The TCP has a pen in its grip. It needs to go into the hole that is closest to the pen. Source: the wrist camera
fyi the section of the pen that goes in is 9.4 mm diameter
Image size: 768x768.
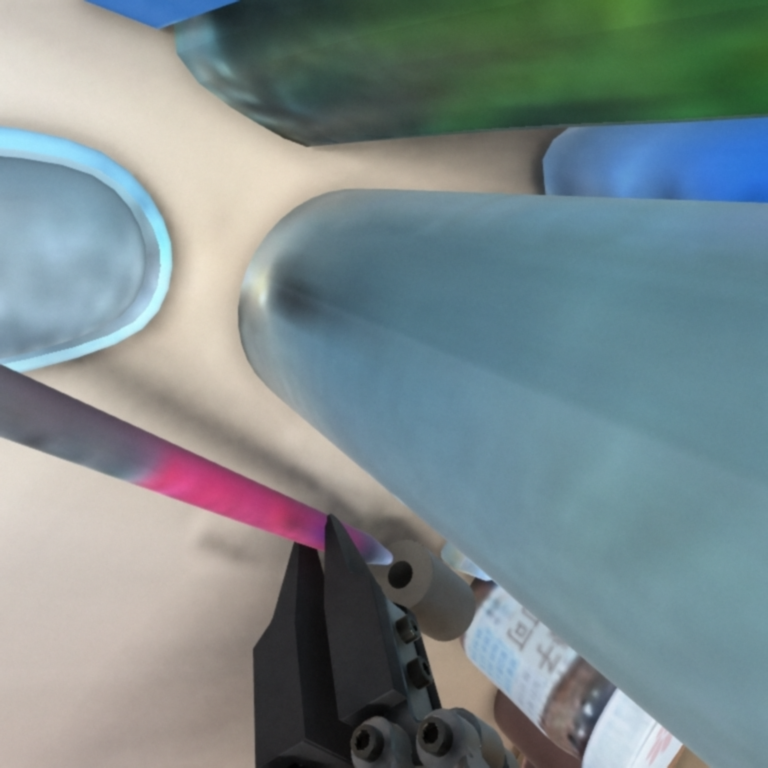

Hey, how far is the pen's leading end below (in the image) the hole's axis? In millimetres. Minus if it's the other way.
-2.0

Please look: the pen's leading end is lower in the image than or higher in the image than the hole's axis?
Higher

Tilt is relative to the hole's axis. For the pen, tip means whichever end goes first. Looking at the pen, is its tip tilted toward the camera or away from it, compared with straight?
away

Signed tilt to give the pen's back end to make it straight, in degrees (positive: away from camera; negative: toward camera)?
+10°

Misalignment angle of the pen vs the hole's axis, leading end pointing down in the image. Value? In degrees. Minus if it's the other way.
-6
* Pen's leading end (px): (387, 558)
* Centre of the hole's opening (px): (400, 574)
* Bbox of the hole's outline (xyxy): [387, 560, 412, 588]
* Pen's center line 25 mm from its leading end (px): (353, 544)
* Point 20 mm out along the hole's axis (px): (372, 554)
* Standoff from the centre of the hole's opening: 11.7 mm
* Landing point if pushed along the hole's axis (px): (402, 569)
